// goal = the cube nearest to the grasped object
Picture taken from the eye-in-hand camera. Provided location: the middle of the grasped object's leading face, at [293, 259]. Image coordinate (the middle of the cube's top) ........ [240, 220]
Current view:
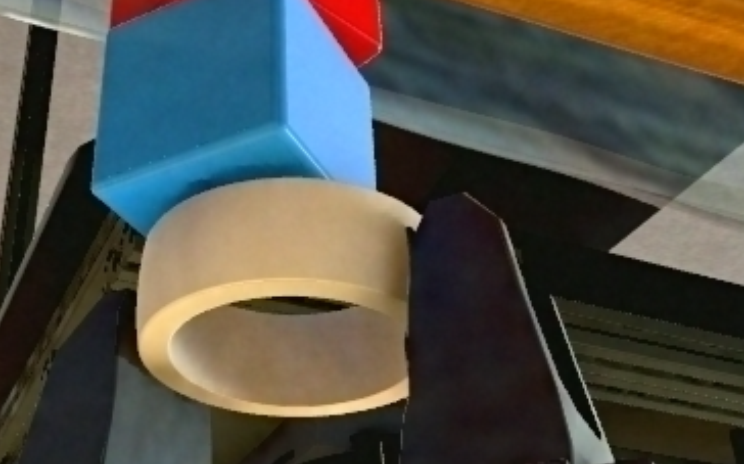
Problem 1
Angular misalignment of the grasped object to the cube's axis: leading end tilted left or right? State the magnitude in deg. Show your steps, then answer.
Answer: Leading end at [293, 259]
10 mm back along its center line: [293, 323]
If it were straight, that would be at [294, 323]
The difference has a component of 1.1 px left
At about 7.48 px/mm, that's 1.1 / 7.48 = 0.1 mm
Its tail end leans asin(0.1 / 10) = 1° that way, so its leading end points right
Answer: Right, 1°
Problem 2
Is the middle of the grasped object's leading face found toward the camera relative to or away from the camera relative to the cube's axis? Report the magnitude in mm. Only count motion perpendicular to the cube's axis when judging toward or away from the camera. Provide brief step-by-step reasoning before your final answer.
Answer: Leading end at [293, 259], cube at [240, 220]
Gap along the axis ≈ 2.7 mm
Pushed straight on, it lands at [292, 243]
Its miss has a component of 23.3 px away from the camera
Scale that way ≈ 3.95 px/mm
Offset = 23.3 / 3.95 = 5.9 mm
Answer: Away, 5.9 mm
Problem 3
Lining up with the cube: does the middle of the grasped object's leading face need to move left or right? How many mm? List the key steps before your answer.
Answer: Leading end at [293, 259], cube at [240, 220]
Gap along the axis ≈ 2.7 mm
Pushed straight on, it lands at [292, 243]
Its miss has a component of 52.0 px right
Scale that way ≈ 7.28 px/mm
Offset = 52.0 / 7.28 = 7.1 mm
Answer: Left, 7.1 mm
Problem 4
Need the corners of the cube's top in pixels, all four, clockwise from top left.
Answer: [85, 194], [282, 125], [384, 245], [207, 295]
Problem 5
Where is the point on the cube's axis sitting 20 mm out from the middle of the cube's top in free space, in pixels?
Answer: [240, 353]
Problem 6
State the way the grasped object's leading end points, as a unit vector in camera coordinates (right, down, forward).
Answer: [0.01, -0.86, 0.51]
